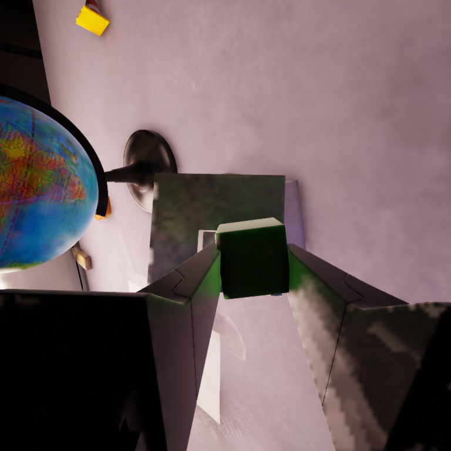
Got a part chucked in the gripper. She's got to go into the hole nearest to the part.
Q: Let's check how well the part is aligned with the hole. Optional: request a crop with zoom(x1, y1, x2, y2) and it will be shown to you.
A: zoom(140, 140, 310, 310)
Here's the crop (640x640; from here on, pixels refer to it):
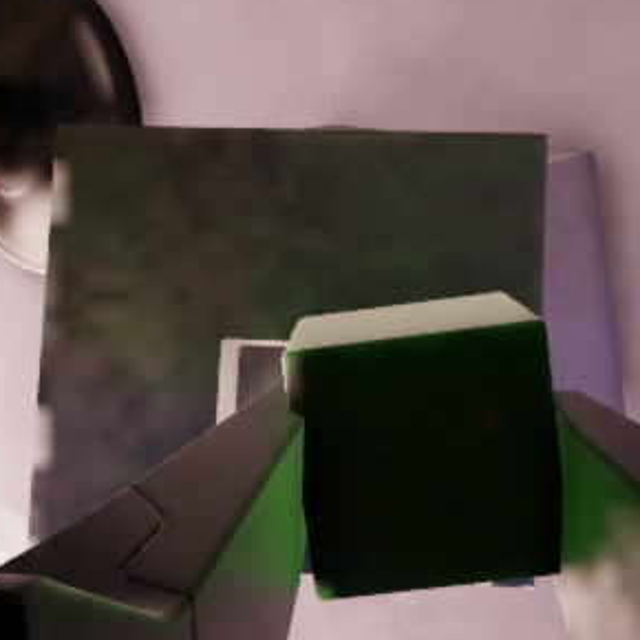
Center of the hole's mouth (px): [300, 426]
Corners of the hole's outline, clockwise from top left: [220, 338], [389, 345], [382, 517], [211, 507]
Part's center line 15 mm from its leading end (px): [420, 435]
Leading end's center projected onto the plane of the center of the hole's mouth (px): [412, 404]
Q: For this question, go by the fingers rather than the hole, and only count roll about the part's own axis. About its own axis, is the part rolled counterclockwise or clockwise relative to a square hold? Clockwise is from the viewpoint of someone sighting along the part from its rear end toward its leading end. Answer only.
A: Counterclockwise
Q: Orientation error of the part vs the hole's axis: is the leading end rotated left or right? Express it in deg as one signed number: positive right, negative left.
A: -3
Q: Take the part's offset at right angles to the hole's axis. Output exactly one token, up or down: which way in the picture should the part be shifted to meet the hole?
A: down
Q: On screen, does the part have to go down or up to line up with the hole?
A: Down
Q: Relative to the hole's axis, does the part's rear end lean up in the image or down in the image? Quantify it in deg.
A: 13° down
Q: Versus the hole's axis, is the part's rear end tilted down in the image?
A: Yes
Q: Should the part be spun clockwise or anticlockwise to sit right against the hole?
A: clockwise
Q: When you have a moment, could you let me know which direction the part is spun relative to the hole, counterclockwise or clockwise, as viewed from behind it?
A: Counterclockwise
